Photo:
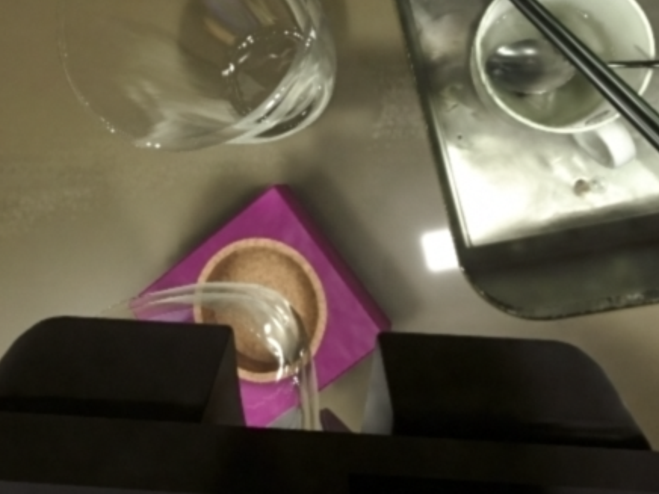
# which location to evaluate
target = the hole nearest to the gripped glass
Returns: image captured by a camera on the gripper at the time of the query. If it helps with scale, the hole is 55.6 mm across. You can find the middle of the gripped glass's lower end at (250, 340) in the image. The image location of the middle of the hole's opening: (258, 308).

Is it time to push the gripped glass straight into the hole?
No. Swing the gripped glass's rear end 3 degrees left and 3 degrees up in the image, pivoting on its leading end. Shift the gripped glass 7 mm left and 4 mm up in the image. Then slide it straight in.
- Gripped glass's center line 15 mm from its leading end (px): (239, 355)
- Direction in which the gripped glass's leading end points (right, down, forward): [0.16, 0.06, 0.98]
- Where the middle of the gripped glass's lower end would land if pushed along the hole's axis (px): (271, 319)
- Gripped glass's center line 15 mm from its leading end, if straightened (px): (236, 353)
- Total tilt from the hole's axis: 4 degrees
